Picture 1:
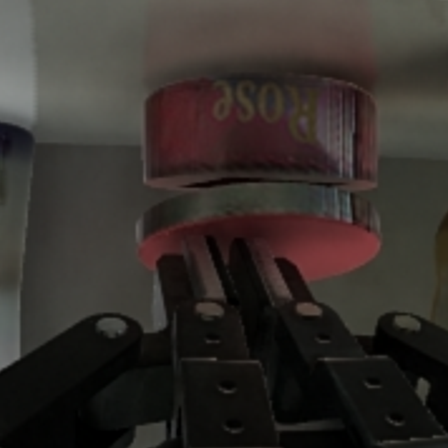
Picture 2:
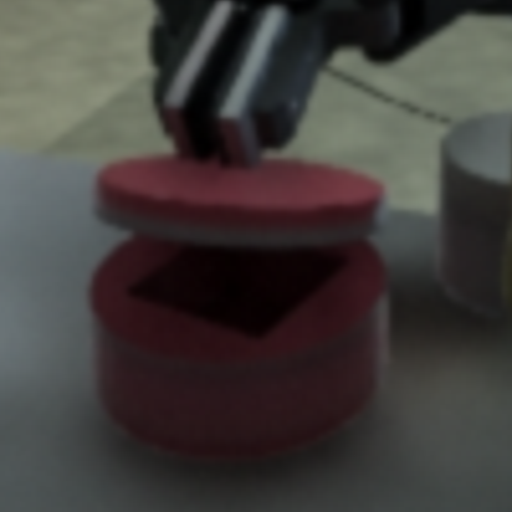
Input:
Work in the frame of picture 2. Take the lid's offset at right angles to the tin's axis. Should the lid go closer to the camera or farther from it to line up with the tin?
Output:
Closer
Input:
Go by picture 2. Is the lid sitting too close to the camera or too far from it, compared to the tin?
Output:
Too far
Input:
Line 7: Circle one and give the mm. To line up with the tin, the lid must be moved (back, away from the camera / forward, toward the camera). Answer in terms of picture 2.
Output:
Forward, toward the camera, 6.5 mm
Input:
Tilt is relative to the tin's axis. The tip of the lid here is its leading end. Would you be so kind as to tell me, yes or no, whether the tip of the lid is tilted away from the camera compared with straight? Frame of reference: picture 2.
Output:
No
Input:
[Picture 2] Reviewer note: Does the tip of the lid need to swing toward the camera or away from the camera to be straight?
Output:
The tip needs to swing 17° away from the camera.
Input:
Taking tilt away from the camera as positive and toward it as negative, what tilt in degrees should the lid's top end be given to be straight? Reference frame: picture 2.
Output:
-17°
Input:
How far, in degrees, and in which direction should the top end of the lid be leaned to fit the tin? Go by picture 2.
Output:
6° to the left
